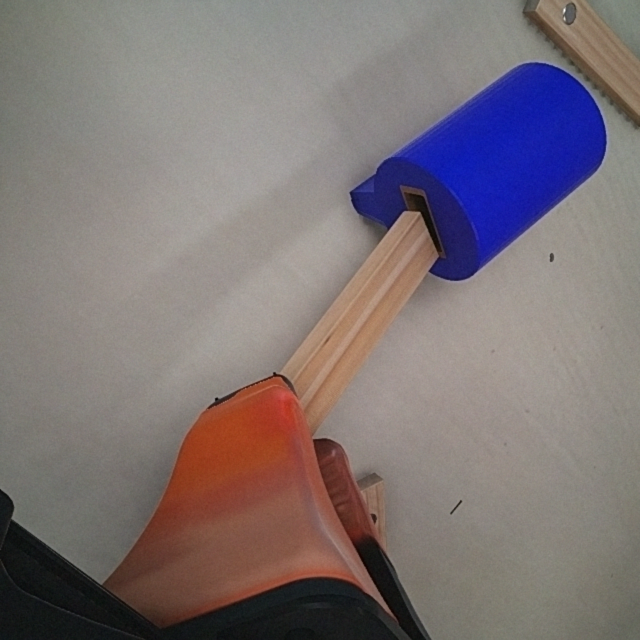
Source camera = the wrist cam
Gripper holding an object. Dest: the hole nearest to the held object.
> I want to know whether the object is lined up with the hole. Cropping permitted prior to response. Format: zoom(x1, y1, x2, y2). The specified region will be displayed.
zoom(250, 150, 540, 440)
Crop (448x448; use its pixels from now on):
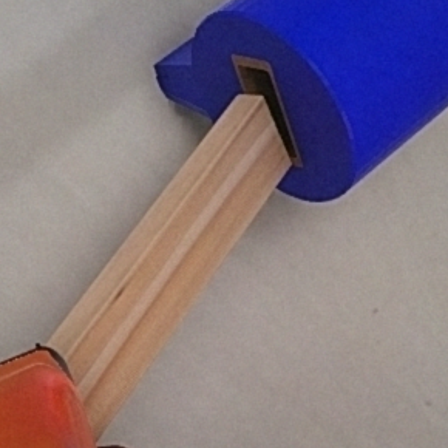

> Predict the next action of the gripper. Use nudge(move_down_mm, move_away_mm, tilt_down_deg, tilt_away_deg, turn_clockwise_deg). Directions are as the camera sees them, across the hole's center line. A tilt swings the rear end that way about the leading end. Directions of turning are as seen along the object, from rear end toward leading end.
nudge(-2.4, -1.6, -13, 8, -1)

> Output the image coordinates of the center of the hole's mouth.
[267, 111]

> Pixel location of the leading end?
[265, 129]

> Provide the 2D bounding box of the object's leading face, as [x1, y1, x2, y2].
[236, 93, 293, 163]

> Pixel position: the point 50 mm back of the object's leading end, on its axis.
[123, 323]

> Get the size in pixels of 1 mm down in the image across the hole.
5.3

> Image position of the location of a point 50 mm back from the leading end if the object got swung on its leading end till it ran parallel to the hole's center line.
[66, 284]

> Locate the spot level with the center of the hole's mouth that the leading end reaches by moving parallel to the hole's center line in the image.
[271, 124]
